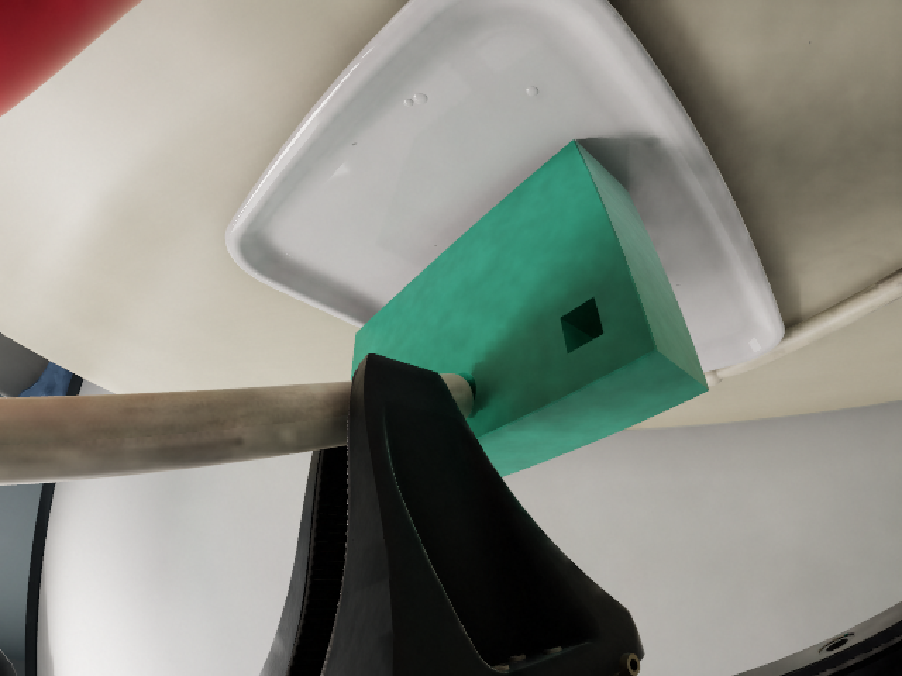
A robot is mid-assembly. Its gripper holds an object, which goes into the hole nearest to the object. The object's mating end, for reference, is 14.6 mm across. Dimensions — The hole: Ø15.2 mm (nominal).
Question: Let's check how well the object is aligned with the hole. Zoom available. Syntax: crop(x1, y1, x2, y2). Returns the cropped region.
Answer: crop(330, 270, 530, 470)
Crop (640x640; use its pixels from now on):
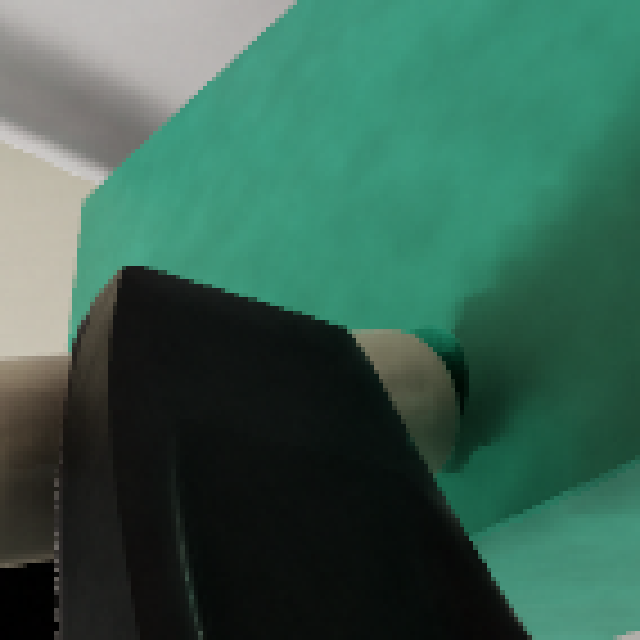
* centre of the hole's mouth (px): (412,405)
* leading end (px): (409,408)
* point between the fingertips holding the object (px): (175,442)
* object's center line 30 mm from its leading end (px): (139,445)
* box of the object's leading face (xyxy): [354, 331, 468, 484]
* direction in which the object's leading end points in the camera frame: [0.68, 0.00, 0.73]
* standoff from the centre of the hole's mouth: 0.0025 m
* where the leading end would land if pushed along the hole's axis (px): (430,415)
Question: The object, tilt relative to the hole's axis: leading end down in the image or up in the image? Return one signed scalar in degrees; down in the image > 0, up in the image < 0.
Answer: -18
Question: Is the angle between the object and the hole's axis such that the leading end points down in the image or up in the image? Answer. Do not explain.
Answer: up
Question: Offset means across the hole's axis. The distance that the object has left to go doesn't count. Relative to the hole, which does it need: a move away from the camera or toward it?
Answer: away
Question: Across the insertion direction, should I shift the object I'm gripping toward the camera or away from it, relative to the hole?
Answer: I should shift it away from the camera.
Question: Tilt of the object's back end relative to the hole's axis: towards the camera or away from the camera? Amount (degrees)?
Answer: towards, 15°
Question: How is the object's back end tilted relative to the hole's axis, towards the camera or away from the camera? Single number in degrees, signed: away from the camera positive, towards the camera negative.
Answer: -15
